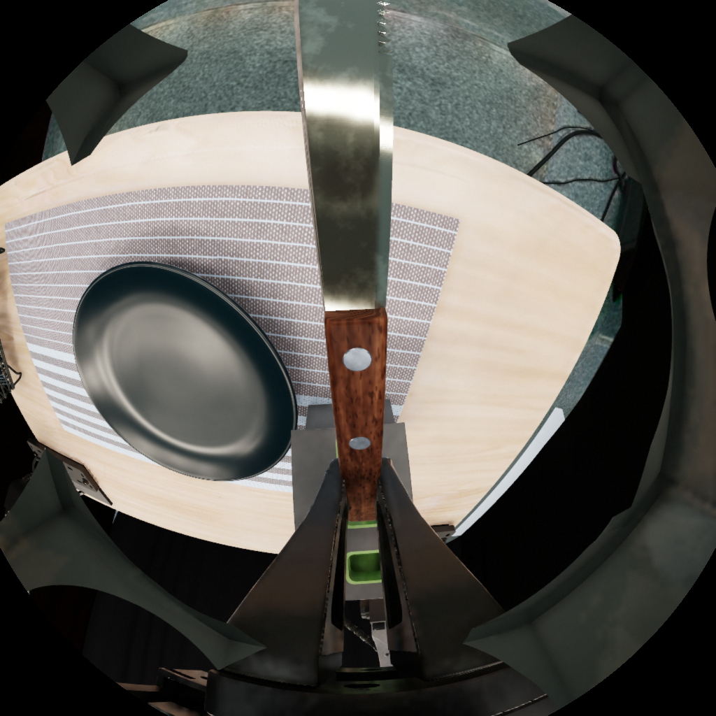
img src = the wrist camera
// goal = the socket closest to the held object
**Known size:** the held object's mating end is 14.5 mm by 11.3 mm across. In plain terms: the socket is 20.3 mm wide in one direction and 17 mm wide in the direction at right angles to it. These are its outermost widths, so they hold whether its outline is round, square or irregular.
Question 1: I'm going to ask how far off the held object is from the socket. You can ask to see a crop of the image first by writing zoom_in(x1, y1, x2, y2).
zoom_in(270, 420, 420, 570)
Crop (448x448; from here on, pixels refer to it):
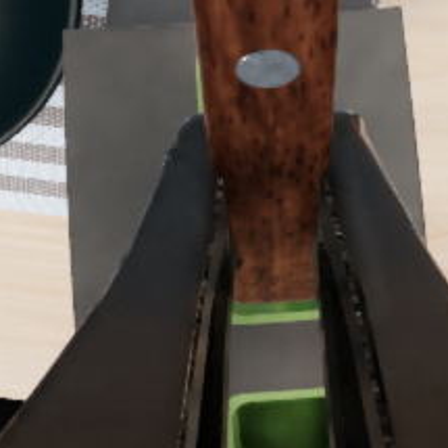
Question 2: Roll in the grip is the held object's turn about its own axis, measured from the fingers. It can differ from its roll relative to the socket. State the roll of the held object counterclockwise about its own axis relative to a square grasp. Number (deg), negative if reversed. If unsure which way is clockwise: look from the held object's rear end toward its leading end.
+1
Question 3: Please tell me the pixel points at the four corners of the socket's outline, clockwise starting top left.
[216, 227], [328, 219], [335, 308], [223, 316]
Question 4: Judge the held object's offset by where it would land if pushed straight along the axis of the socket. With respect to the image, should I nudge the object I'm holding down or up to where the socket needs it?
down
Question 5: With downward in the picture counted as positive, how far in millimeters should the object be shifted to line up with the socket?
+1.8 mm
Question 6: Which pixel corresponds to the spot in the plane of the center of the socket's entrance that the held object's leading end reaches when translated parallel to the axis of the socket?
[274, 259]
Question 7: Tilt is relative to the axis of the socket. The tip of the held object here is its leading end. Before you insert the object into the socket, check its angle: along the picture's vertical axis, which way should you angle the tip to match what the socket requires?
Up
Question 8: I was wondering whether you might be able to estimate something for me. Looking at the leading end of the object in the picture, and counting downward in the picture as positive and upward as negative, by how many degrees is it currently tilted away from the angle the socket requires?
+28°
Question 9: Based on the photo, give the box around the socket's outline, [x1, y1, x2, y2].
[216, 219, 335, 316]
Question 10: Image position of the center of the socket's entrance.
[276, 269]
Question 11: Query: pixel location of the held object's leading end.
[273, 275]
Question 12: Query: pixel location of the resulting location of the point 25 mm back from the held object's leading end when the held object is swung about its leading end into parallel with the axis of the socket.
[272, 298]
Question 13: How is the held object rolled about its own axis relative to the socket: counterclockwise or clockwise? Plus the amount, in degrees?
1° clockwise
